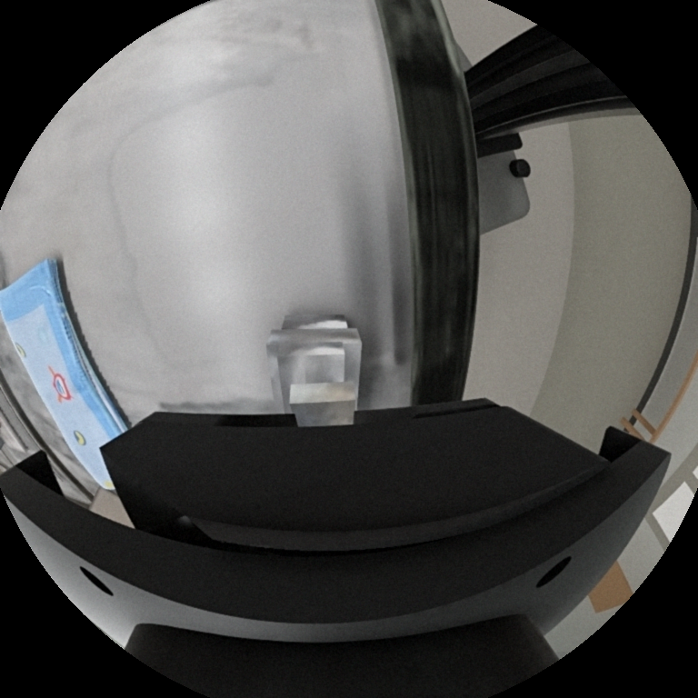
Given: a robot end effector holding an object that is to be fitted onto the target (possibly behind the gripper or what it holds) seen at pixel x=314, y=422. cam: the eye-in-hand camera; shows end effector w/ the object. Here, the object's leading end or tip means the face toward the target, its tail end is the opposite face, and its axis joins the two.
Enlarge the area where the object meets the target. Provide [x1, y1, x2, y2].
[180, 270, 460, 550]
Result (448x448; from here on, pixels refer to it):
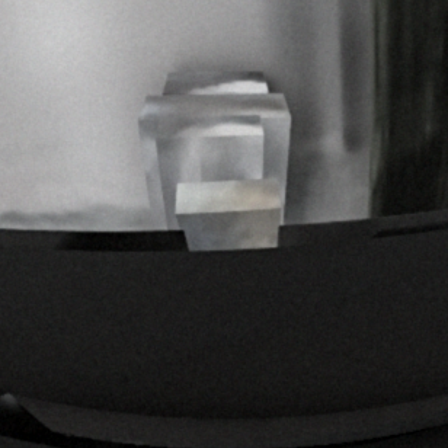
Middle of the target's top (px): [215, 243]
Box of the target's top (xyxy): [154, 134, 264, 316]
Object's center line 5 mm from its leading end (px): [233, 242]
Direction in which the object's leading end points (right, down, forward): [-0.09, -0.69, 0.72]
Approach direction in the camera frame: [-0.11, -0.48, 0.87]
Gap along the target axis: 7.1 mm
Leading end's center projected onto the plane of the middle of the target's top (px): [231, 211]
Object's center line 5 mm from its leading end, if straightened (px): [233, 239]
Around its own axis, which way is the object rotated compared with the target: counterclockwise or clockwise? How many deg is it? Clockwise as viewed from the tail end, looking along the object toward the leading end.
3° counterclockwise
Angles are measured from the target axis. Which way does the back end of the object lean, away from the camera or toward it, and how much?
Away from the camera, 15 degrees.
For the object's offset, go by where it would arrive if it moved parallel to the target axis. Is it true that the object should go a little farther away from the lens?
Yes
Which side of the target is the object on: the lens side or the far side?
the lens side
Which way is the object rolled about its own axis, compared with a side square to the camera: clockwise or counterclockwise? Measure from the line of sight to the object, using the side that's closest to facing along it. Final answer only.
Counterclockwise
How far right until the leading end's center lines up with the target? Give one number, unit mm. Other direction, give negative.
-5.4
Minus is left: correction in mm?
-5.4 mm
